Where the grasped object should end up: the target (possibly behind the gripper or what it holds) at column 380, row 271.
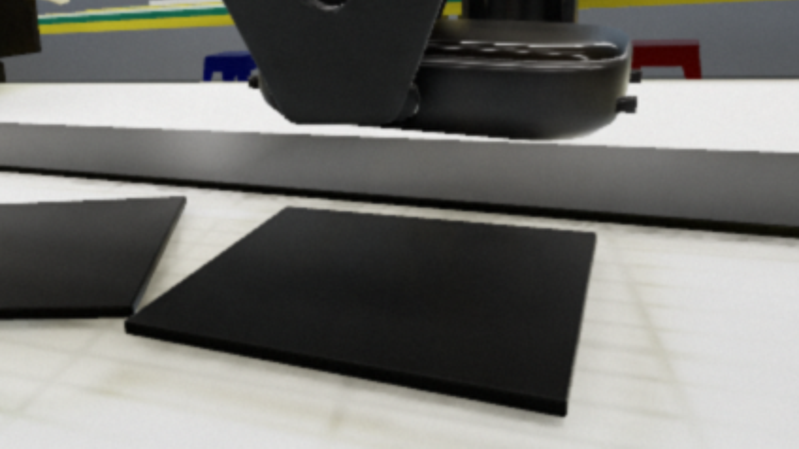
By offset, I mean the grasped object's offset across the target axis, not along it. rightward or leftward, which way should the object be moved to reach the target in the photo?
leftward
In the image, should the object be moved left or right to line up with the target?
Left
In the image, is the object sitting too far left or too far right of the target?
Right
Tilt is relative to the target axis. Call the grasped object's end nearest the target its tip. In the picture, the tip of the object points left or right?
left
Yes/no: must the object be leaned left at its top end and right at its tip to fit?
yes
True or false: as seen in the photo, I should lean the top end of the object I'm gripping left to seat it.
True
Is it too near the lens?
No
